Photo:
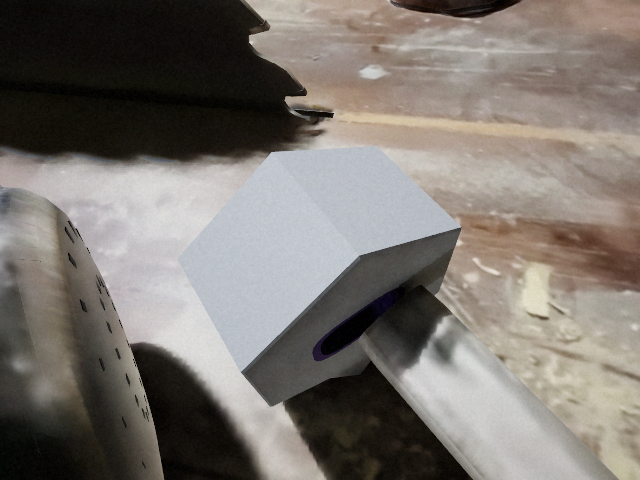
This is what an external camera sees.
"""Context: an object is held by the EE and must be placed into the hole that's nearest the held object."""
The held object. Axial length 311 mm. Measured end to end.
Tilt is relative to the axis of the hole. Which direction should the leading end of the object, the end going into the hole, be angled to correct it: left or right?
right
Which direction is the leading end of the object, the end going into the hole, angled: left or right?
left
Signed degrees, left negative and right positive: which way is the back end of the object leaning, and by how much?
+4°
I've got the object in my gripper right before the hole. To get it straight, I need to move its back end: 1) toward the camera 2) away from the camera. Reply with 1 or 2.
1
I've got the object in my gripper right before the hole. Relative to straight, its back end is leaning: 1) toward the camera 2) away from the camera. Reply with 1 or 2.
2
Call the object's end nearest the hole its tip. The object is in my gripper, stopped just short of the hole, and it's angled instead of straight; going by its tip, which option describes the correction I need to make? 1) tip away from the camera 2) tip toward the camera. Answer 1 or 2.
1
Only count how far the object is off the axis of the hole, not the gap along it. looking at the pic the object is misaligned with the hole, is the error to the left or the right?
to the right
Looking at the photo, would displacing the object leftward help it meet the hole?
Yes
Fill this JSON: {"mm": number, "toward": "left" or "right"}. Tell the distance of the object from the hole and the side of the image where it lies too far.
{"mm": 8.7, "toward": "right"}
